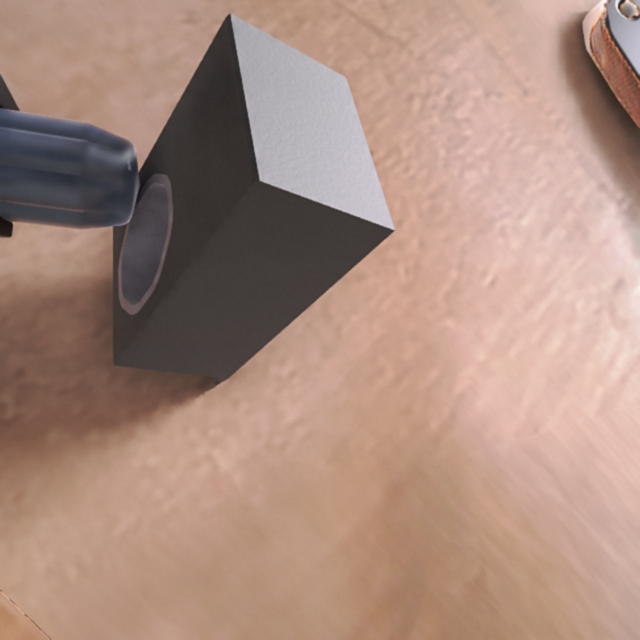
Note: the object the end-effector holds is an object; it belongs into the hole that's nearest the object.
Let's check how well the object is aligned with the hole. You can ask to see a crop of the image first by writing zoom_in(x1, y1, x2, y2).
zoom_in(0, 0, 390, 390)
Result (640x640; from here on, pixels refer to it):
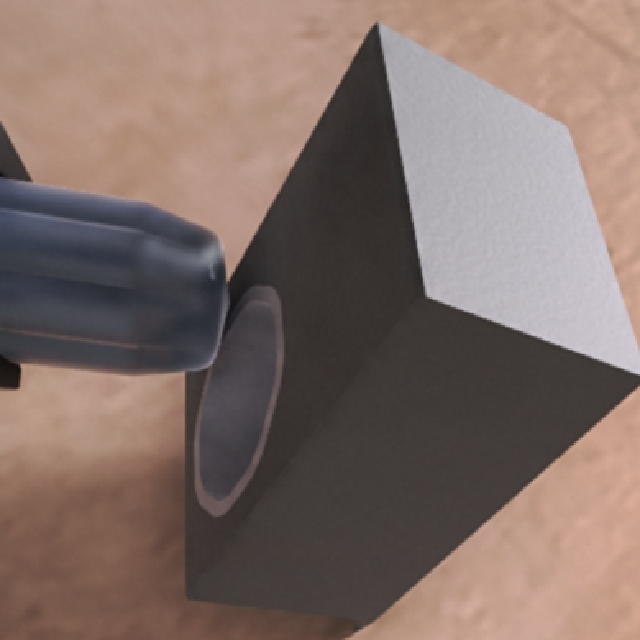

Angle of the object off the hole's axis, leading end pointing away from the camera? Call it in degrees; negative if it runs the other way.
-13

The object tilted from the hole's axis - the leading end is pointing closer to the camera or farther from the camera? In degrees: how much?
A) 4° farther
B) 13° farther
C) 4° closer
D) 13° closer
D

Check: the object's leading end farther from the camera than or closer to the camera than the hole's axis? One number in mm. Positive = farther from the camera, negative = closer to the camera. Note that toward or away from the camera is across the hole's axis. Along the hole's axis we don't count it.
9

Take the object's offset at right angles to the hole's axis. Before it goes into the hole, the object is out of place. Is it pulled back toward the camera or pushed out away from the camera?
Pushed out

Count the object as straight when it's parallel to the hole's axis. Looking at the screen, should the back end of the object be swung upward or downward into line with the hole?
upward
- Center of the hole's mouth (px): (234, 399)
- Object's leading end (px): (229, 303)
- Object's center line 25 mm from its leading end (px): (63, 280)
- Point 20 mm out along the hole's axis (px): (104, 366)
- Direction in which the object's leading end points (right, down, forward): [0.93, 0.06, 0.37]
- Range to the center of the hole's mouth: 15.7 cm
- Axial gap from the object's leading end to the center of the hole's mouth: 2 mm
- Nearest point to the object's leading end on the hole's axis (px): (222, 396)
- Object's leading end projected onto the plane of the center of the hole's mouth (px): (240, 307)
